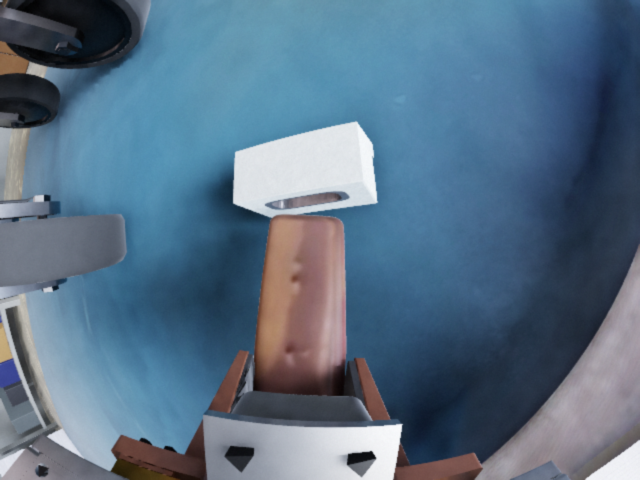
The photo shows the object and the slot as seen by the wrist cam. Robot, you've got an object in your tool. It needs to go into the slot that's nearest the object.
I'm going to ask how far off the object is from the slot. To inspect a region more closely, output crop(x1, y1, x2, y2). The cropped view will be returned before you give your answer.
crop(90, 100, 470, 480)
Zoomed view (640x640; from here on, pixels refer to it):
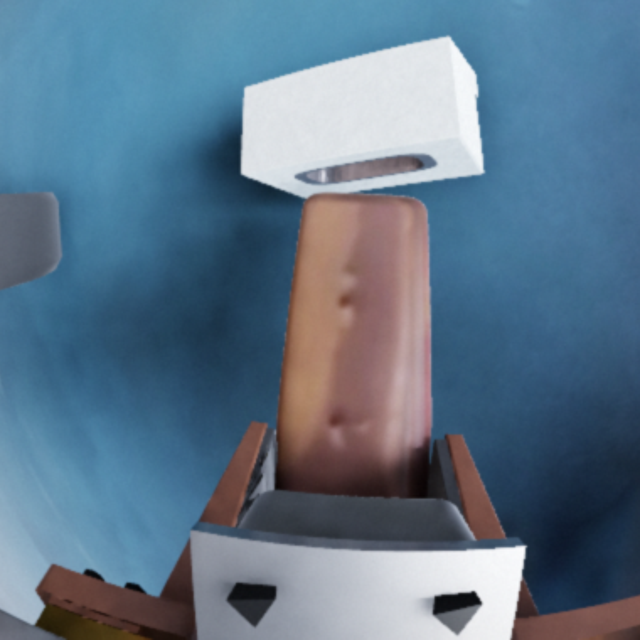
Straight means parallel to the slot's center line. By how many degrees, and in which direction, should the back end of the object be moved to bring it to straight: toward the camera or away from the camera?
7°, away from the camera
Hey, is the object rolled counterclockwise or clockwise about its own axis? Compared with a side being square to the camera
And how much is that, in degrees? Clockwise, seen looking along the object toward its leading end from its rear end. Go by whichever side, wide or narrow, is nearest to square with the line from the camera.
Counterclockwise, 1°
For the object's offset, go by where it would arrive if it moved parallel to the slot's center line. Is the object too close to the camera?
Yes.
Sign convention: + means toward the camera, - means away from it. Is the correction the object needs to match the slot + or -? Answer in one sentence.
The correction is -.
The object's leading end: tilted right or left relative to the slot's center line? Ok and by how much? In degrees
Right, 6°
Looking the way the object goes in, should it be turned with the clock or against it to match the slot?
Against it
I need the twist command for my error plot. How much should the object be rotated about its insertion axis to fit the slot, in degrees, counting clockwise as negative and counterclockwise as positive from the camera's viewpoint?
23°
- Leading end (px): (366, 198)
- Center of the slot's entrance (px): (364, 170)
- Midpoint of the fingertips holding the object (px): (354, 471)
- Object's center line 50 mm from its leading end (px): (355, 374)
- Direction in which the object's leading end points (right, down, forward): [0.05, -0.96, 0.27]
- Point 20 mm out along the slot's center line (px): (367, 232)
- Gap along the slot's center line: 12 mm
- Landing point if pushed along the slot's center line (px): (364, 159)
